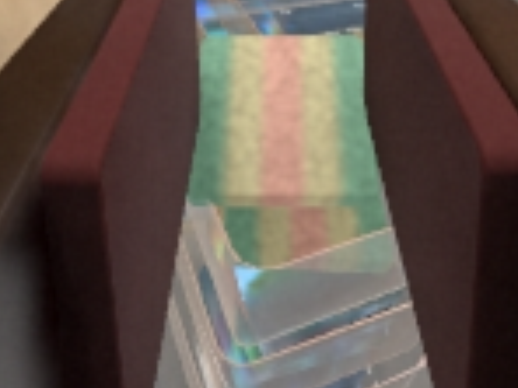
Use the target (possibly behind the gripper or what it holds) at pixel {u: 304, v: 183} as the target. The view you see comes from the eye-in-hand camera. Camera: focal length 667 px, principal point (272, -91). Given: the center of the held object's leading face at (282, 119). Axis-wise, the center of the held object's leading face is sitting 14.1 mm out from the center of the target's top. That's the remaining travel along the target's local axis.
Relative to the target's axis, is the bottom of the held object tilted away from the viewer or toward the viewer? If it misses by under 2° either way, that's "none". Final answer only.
away
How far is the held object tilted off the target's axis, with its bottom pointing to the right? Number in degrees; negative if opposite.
+4
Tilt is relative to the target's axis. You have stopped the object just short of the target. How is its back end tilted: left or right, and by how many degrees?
Left, 4°
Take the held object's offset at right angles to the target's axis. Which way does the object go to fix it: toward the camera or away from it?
Away from the camera, 3.8 mm.
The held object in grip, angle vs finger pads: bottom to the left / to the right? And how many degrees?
Hard to tell from this view: probably between 5° left and 29° right. I'd look again from closer, or from another side.
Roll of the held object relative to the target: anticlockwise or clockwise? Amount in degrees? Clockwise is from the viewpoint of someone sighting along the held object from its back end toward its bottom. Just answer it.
1° clockwise
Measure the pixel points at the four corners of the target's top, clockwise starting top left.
(228, 117), (369, 126), (397, 262), (222, 254)
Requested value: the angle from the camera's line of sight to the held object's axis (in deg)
32
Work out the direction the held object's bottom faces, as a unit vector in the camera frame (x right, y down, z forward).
[0.01, 0.76, 0.65]
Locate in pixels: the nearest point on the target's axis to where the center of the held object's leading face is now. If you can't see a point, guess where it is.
(319, 104)
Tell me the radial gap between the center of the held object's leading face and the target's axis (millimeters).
5.6
